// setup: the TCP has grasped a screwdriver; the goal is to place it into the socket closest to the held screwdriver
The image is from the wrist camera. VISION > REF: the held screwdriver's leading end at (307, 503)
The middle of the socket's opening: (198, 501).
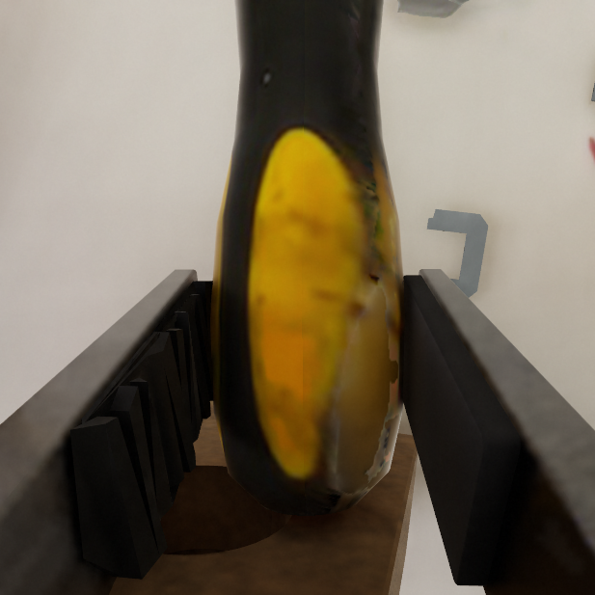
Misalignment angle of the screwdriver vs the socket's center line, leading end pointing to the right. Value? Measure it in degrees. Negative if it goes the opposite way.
3

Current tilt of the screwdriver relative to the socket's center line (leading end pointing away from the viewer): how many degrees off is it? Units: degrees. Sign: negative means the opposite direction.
-8
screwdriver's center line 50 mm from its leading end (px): (311, 224)
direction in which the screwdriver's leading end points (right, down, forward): [-0.01, 1.00, 0.05]

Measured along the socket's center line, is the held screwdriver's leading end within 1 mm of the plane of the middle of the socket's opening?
yes
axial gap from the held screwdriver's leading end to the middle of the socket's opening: 0.8 mm
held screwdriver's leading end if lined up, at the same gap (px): (199, 497)
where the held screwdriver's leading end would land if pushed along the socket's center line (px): (307, 507)
